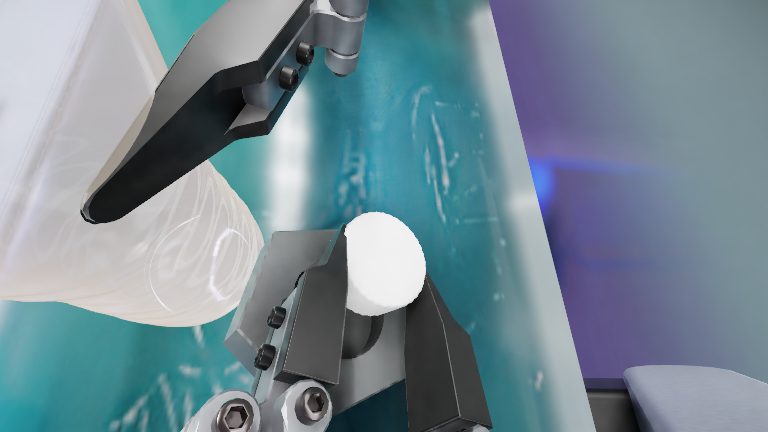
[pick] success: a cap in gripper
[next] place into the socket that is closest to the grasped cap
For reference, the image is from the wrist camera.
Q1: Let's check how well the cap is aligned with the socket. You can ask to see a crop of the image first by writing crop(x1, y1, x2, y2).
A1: crop(190, 140, 460, 410)
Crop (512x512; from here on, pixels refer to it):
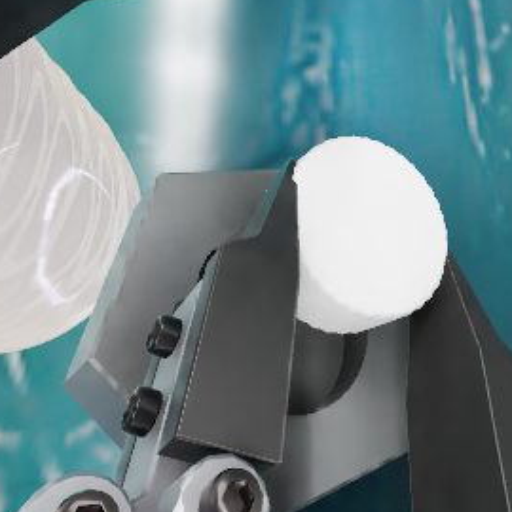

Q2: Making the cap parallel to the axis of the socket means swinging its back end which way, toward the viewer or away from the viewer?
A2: Away

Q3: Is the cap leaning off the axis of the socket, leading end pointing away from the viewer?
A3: Yes

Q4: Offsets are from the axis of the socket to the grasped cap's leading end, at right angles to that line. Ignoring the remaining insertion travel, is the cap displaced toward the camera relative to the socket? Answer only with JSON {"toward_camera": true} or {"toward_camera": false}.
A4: {"toward_camera": false}

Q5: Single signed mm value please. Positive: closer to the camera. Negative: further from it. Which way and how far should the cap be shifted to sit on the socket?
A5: 13

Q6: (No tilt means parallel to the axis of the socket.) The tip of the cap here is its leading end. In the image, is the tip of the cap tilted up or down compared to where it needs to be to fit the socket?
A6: up

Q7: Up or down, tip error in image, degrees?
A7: Up 4°

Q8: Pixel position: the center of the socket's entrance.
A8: (288, 310)

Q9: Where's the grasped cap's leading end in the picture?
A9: (336, 243)

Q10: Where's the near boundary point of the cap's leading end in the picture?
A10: (269, 288)

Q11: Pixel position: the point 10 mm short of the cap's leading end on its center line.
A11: (361, 228)

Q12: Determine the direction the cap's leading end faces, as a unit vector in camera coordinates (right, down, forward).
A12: [-0.55, 0.42, 0.72]

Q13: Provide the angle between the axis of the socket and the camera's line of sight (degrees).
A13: 35°

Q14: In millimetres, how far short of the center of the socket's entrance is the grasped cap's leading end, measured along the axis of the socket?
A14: 8 mm

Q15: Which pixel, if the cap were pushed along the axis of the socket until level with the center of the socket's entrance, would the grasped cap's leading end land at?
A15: (315, 259)
